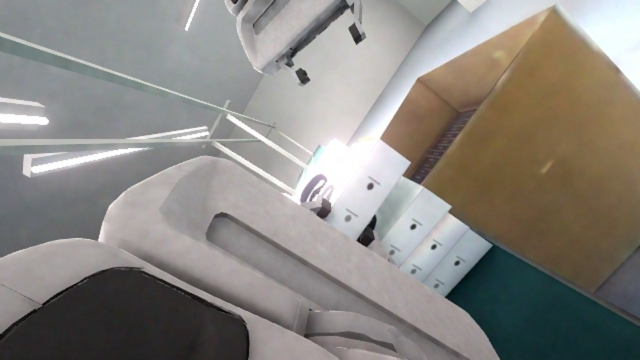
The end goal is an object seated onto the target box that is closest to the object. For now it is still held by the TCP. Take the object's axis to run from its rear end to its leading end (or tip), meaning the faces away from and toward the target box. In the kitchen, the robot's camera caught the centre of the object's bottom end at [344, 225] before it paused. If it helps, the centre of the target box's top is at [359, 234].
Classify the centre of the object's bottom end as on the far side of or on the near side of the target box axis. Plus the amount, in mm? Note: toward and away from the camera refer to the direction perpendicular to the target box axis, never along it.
Unclear from this view: somewhere between 24 mm to the near side and 13 mm to the near side. A closer look or another angle would help.
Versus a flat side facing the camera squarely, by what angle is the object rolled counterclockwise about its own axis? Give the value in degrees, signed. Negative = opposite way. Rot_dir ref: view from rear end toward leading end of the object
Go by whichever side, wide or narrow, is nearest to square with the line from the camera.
-11
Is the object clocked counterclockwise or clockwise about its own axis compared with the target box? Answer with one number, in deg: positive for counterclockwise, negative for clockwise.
7
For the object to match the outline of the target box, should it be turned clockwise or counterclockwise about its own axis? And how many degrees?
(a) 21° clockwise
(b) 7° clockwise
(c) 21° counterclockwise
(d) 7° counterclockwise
b
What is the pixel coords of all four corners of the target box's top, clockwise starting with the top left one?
[390, 169], [424, 186], [321, 313], [319, 263]
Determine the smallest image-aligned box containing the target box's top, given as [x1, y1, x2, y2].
[319, 169, 424, 313]
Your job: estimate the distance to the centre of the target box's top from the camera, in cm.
23.6 cm
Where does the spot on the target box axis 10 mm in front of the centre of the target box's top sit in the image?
[352, 229]
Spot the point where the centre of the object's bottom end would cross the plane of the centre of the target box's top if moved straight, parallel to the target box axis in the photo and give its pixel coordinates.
[365, 238]
